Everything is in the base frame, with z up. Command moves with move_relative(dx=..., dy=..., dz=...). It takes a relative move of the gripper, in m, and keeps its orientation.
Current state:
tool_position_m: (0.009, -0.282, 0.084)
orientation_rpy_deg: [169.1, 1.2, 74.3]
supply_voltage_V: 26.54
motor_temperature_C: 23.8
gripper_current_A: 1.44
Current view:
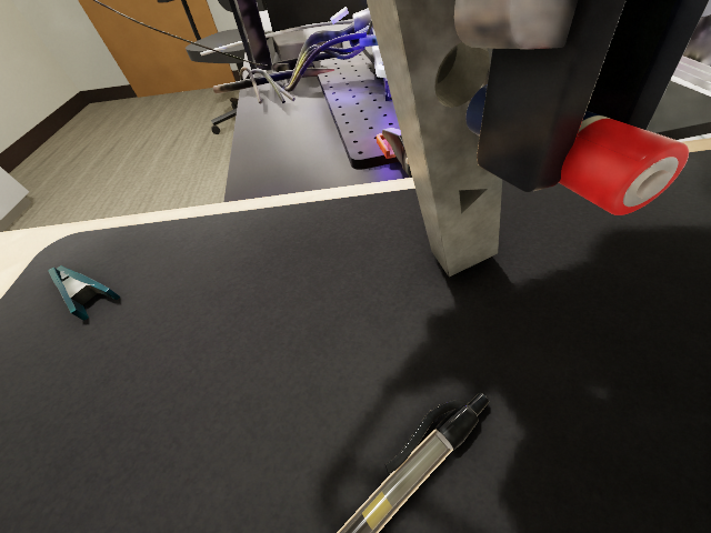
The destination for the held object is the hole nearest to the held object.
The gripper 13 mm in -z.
move_relative(dx=0.000, dy=0.000, dz=-0.013)
